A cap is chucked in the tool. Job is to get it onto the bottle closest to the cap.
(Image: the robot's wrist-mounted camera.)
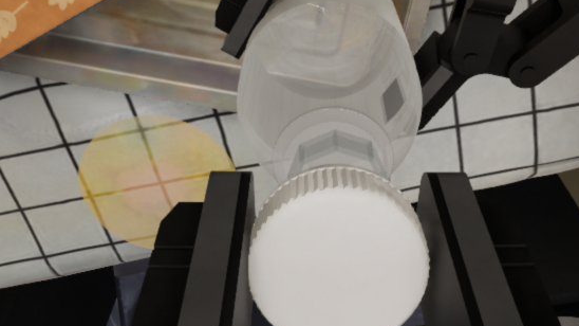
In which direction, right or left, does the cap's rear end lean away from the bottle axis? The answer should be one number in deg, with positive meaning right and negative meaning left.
1.4
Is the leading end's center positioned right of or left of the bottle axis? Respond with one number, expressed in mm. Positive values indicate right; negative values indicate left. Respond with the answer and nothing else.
-1.1
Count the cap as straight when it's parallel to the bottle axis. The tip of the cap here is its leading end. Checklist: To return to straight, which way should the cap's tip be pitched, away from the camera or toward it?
The tip should be pitched 10.6° toward the camera.
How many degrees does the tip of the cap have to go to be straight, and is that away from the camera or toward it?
10.6°, toward the camera
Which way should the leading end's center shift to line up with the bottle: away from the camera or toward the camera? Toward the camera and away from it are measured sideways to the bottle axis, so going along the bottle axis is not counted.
Away
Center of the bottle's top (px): [338, 190]
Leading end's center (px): [335, 241]
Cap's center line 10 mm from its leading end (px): [338, 268]
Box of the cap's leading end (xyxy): [252, 162, 418, 313]
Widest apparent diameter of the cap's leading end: 167 px
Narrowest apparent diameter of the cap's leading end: 150 px
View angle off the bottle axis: 32.2°
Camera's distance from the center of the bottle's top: 15.5 cm
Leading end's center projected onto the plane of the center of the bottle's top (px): [330, 138]
